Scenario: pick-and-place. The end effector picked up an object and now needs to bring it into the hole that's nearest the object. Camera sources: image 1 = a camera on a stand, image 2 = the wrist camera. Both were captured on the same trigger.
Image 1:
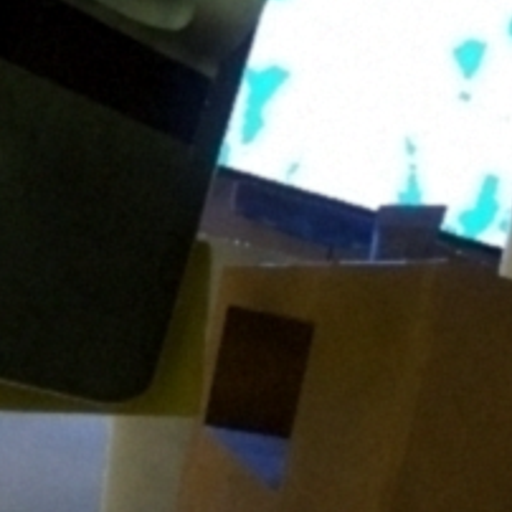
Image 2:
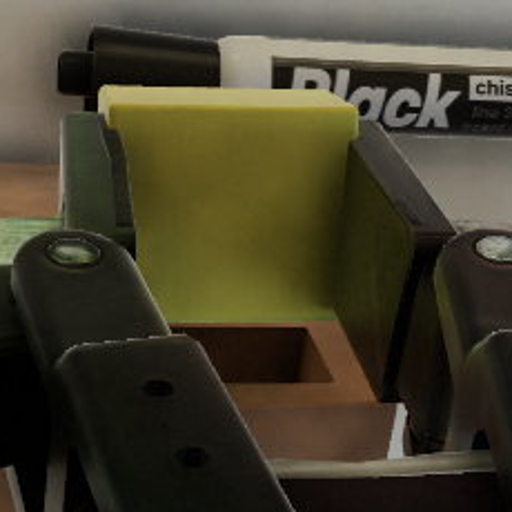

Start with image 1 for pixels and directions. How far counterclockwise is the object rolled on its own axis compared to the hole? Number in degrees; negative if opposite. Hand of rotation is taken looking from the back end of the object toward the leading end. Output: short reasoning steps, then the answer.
Across its leading end, its midline runs from (168, 390) to (178, 245)
Matched to the hole, that would run from (168, 390) to (178, 245)
So it's rolled about 0°
Answer: 0
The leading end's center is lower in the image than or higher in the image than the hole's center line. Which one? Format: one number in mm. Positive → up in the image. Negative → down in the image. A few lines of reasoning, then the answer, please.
Leading end at (173, 319), hole at (248, 383)
Gap along the axis ≈ 10.4 mm
Pushed straight in, it lands at (260, 338)
Its miss has a component of 45.9 px up in the image
Scale that way ≈ 8.4 px/mm
Offset = 45.9 / 8.4 = 5.5 mm
Answer: 5.5
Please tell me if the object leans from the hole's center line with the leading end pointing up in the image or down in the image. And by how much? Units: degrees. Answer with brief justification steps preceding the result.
Leading end at (173, 319)
10 mm back along its center line: (76, 310)
If it were straight, that would be at (77, 298)
The difference has a component of 11.9 px down in the image
At about 9.61 px/mm, that's 11.9 / 9.61 = 1.2 mm
Its back end leans asin(1.2 / 10) = 7° that way, so its leading end points up in the image
Answer: Up, 7 degrees
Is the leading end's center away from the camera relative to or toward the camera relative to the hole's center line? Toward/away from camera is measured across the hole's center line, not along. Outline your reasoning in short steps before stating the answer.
Image 1: leading end at (173, 319), hole at (248, 383)
Image 2: leading end at (211, 304), hole at (205, 354)
Let g be the gap along the axis, d the offset away from image 1's camera, and s the offset downward in image 1
s ≈ -5.5 mm
In image 1 it looks 9.4 mm out along the axis: 0.95 g + 0.3 d + 0.01 s = 9.4
In image 2 it looks 0.1 mm across the axis (right is positive): 0.96 d - 0.27 s = 0.1
Solving: g = 10.4 mm, d = -1.4 mm
Answer: Toward
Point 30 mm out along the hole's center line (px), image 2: (228, 153)
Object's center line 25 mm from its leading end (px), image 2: (224, 122)
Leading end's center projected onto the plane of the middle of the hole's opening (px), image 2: (203, 372)
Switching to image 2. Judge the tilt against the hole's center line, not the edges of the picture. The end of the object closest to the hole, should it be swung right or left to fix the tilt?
It should be swung left.
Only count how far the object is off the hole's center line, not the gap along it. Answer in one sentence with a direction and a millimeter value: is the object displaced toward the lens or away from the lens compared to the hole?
It is displaced 5.7 mm toward the lens.
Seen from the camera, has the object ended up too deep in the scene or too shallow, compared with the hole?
Too shallow
